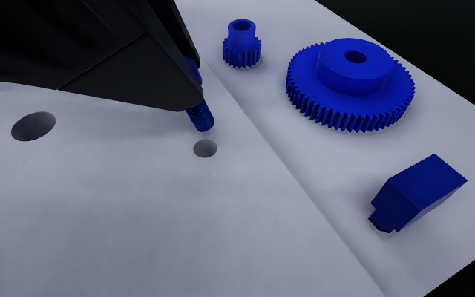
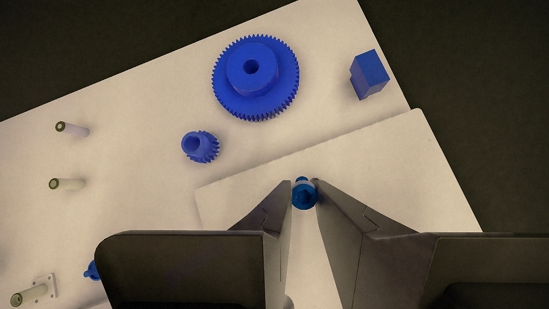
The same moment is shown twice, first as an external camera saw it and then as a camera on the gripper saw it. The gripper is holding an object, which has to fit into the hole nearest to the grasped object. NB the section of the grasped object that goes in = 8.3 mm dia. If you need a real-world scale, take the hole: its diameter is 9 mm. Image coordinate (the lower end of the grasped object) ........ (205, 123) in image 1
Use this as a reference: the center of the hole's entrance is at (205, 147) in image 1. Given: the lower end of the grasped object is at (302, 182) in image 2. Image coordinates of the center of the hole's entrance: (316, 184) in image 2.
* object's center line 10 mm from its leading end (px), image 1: (195, 106)
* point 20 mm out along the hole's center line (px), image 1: (199, 110)
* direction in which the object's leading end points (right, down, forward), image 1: [0.26, 0.56, 0.79]
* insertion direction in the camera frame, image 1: [0.01, 0.63, 0.78]
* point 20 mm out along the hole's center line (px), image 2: (319, 184)
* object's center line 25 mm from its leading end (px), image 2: (303, 195)
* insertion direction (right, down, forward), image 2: [0.12, 0.14, 0.98]
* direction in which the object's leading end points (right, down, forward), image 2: [0.09, -0.11, 0.99]
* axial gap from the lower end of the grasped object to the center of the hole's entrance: 4.5 mm
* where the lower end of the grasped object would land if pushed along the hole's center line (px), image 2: (302, 182)
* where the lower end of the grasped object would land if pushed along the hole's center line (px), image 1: (206, 131)
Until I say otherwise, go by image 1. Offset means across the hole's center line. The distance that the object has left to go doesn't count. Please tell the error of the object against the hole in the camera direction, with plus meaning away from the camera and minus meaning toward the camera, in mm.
+8.5 mm
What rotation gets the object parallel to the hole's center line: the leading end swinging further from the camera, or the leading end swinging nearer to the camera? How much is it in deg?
nearer, 1°
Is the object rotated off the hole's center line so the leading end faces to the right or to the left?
right
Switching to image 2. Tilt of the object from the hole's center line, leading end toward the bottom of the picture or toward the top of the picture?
up
